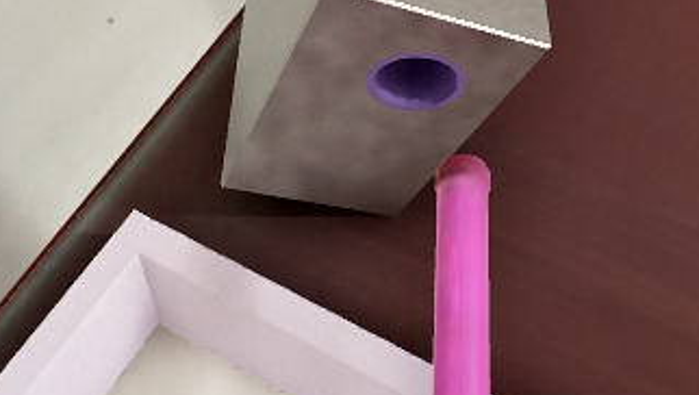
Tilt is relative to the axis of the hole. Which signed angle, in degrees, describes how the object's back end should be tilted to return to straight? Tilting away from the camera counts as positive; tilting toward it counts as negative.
-5°
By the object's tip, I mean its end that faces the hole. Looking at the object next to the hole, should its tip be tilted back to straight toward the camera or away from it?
Its tip should be tilted back away from the camera.
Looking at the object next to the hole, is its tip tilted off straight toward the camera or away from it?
Its tip is tilted off toward the camera.
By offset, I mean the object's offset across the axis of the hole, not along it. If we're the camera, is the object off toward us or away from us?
toward us
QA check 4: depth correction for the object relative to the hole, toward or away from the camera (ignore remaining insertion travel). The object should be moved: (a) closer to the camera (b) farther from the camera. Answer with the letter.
b
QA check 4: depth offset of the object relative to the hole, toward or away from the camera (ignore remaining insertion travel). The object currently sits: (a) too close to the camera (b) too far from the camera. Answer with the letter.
a
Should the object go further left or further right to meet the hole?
left
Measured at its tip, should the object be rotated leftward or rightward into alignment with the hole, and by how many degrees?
Leftward, 3°
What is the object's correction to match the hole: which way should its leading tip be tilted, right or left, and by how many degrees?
Left, 3 degrees
